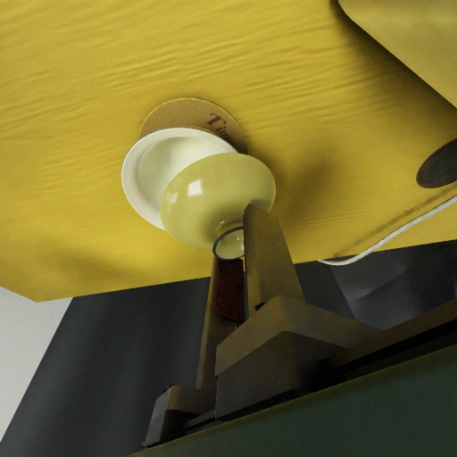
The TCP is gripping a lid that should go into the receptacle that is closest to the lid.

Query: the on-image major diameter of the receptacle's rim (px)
128 px

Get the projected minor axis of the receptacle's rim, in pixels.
101 px

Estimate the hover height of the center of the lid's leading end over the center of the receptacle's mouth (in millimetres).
18 mm

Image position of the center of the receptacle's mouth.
(189, 194)

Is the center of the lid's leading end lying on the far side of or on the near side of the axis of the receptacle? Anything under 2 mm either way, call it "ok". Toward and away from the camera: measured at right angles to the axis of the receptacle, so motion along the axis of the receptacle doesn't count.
near side

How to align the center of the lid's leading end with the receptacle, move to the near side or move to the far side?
far side

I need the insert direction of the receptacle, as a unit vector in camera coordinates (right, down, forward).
[-0.04, -0.73, 0.68]

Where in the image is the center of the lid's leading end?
(221, 207)

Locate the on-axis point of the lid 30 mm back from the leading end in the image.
(236, 243)

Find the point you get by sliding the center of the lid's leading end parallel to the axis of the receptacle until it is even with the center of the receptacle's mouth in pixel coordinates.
(220, 190)

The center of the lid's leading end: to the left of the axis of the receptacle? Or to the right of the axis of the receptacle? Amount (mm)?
right, 21 mm

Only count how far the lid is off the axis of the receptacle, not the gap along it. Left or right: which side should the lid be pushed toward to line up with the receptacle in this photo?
left

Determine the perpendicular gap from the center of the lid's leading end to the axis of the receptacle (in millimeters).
22 mm
